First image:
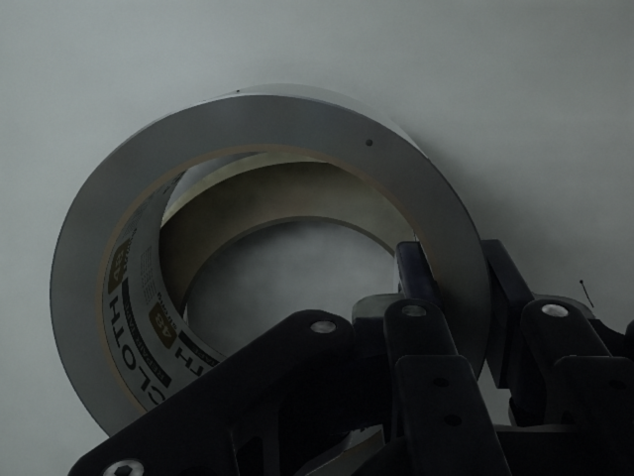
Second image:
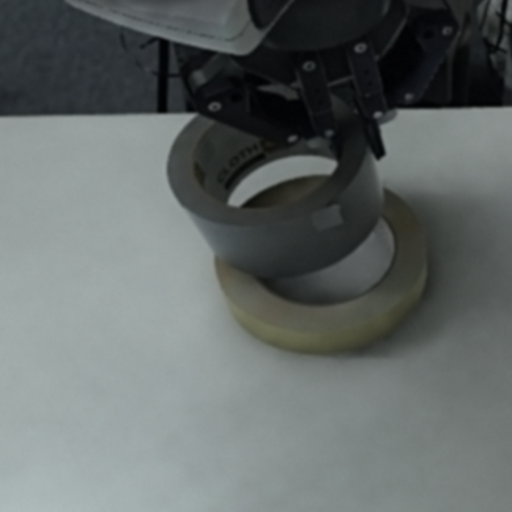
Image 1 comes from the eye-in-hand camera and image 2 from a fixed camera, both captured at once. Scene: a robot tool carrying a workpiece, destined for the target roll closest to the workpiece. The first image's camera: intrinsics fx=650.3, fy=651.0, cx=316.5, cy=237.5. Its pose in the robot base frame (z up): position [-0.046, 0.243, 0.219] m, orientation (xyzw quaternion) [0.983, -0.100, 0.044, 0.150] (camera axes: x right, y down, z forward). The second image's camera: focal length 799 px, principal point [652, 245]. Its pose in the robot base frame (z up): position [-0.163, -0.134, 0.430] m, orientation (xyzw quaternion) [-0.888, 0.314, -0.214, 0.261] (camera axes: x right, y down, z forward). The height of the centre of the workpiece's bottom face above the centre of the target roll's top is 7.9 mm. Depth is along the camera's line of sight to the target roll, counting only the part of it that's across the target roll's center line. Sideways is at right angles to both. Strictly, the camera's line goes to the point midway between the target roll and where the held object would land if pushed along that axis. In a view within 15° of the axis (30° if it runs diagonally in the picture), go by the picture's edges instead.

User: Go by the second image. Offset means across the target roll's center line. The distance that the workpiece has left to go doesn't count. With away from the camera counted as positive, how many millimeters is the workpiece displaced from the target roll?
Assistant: 28.8 mm
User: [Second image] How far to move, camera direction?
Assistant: 28.8 mm toward the camera.
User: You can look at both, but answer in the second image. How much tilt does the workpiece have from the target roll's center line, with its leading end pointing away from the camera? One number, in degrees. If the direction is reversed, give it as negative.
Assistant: 0
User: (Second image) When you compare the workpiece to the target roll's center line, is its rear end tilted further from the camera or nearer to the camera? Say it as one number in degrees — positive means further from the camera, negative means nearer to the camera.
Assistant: 0
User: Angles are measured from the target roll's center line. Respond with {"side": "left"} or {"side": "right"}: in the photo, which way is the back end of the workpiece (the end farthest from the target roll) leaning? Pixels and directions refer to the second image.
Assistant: {"side": "left"}
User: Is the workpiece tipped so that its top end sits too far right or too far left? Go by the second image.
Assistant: left
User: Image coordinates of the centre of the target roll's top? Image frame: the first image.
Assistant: [303, 336]
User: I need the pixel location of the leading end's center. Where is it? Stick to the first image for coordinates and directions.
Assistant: [286, 256]
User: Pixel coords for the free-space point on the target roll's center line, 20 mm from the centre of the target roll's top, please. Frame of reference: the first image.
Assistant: [309, 365]
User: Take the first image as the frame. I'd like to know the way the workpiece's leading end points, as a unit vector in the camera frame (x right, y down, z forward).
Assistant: [0.03, -0.27, 0.96]
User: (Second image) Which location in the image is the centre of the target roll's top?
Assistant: [324, 248]
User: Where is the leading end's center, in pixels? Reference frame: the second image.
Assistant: [295, 205]
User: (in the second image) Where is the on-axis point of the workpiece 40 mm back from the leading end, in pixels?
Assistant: [274, 161]
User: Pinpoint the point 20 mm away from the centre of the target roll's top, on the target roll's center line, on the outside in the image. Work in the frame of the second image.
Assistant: [320, 227]
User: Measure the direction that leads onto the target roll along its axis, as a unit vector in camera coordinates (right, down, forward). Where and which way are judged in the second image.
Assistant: [-0.22, 0.60, 0.77]
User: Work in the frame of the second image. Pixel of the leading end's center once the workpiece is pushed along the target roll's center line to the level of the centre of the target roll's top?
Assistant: [296, 213]
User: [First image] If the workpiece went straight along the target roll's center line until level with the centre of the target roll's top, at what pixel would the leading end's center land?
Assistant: [284, 248]
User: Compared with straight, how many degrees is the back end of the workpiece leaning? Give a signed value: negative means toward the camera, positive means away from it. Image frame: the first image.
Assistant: -3°
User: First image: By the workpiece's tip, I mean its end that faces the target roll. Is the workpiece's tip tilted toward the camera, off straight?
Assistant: No.
